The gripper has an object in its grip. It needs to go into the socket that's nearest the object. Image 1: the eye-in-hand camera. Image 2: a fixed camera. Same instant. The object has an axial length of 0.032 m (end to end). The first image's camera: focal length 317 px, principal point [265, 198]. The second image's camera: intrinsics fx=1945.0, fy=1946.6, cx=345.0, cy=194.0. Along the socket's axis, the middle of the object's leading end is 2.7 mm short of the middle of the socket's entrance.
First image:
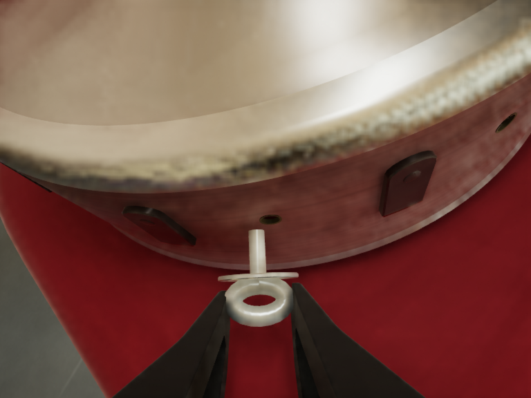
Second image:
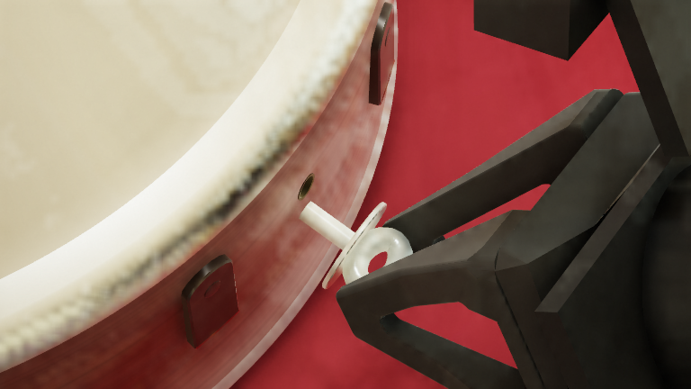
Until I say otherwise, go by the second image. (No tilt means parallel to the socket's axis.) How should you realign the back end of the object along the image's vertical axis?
Tilt it up
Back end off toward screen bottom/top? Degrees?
Toward screen bottom, 8°
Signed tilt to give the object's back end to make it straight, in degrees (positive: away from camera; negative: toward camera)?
-9°
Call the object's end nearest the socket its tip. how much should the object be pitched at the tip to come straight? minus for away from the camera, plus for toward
-9°
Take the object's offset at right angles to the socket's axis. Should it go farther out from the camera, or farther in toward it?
Farther out from the camera, 2 mm.
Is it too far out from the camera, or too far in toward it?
Too far in toward the camera, 2 mm.
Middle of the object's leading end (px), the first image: [256, 230]
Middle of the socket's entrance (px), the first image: [270, 220]
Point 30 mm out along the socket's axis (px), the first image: [277, 309]
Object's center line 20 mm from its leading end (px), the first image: [258, 289]
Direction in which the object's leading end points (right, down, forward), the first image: [-0.05, -0.96, 0.27]
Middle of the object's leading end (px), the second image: [304, 209]
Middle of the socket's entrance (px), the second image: [307, 187]
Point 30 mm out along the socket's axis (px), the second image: [406, 239]
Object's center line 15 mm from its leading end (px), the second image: [351, 243]
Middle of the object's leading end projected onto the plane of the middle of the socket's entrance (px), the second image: [295, 205]
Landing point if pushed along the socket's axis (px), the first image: [256, 223]
